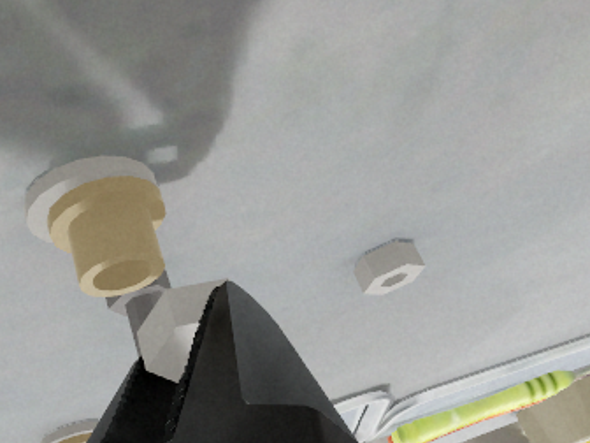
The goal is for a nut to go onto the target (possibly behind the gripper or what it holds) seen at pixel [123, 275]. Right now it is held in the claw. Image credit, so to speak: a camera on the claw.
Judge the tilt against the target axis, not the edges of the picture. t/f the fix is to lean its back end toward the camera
false
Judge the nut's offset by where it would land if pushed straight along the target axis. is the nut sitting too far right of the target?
yes
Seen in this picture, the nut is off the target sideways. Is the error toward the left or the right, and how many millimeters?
Toward the right, 6.4 mm
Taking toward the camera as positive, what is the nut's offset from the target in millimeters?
1.7 mm
